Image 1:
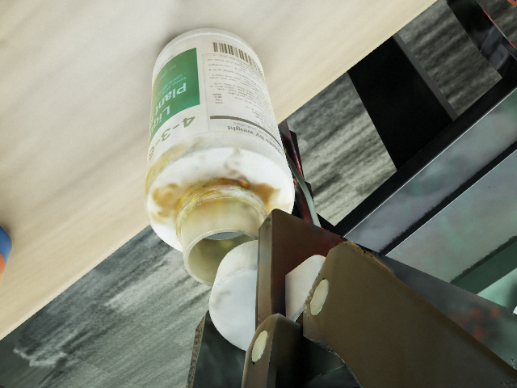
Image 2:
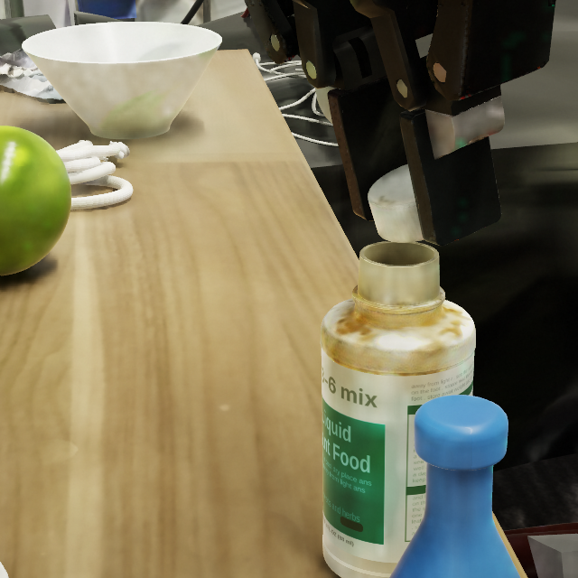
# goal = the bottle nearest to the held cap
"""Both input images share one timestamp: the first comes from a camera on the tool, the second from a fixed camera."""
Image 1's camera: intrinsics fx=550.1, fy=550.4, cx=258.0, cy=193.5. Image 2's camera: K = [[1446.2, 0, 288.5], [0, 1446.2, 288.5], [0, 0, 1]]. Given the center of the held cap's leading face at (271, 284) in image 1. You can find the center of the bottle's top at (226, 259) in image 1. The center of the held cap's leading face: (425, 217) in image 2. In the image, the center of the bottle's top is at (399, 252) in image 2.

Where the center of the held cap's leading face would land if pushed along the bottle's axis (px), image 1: (267, 262)

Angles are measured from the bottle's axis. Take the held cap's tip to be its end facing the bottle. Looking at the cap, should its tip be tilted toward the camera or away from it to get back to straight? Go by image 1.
toward
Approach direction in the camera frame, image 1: [-0.12, -0.64, 0.76]

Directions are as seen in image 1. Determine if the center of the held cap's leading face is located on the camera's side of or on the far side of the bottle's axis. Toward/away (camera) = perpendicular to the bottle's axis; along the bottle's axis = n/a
Far side

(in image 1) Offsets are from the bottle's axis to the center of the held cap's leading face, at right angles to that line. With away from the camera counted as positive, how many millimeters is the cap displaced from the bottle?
3 mm
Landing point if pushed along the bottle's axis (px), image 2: (425, 243)
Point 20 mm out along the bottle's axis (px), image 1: (232, 324)

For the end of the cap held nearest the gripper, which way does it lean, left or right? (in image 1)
left

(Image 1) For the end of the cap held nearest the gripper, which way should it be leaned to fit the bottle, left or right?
right
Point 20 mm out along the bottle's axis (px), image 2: (400, 181)

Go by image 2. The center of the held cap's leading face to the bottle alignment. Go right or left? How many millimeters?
7 mm left
